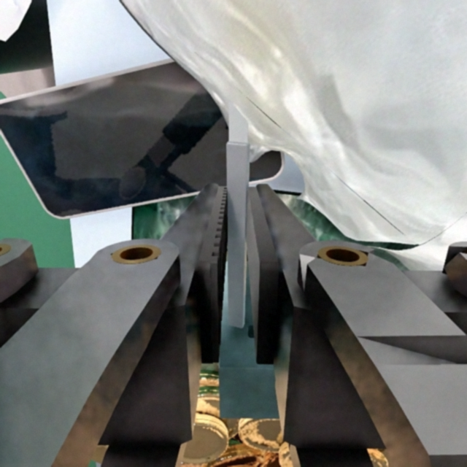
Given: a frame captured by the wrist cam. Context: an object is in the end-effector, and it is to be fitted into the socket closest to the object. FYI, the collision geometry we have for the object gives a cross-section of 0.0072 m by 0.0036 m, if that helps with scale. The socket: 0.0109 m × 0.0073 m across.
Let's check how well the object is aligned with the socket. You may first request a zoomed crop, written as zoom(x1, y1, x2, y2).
zoom(170, 220, 310, 360)
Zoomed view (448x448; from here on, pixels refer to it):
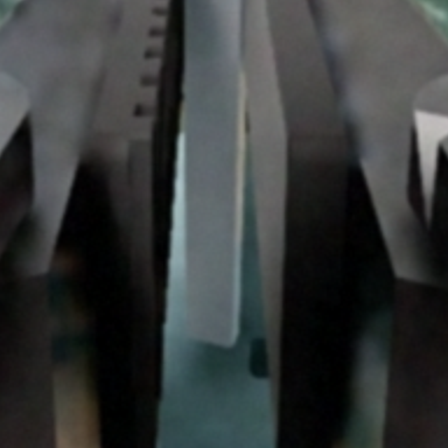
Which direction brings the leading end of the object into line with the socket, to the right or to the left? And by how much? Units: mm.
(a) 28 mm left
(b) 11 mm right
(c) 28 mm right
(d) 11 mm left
b
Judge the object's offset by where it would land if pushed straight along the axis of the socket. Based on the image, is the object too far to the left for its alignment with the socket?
Yes
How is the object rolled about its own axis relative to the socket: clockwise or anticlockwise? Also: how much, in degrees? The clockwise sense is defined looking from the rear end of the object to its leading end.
clockwise, 17.2°
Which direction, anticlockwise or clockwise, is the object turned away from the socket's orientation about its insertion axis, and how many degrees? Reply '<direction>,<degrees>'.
clockwise,17.2
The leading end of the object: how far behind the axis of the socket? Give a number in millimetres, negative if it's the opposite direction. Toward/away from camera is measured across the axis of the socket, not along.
0
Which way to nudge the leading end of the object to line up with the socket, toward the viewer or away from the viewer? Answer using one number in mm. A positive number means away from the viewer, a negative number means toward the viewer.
0
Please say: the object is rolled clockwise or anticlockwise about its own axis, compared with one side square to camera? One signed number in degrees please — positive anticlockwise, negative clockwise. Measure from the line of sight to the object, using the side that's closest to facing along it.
-16.8
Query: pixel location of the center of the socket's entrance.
x=286, y=358
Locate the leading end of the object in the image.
x=211, y=335
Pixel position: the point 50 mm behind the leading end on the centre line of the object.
x=215, y=37
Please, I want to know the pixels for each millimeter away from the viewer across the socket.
5.5
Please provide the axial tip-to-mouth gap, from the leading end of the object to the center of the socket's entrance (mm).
3 mm
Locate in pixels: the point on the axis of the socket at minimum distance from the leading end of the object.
x=287, y=342
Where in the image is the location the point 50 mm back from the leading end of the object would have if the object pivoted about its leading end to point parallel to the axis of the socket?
x=218, y=32
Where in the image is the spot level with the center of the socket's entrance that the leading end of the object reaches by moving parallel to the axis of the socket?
x=211, y=351
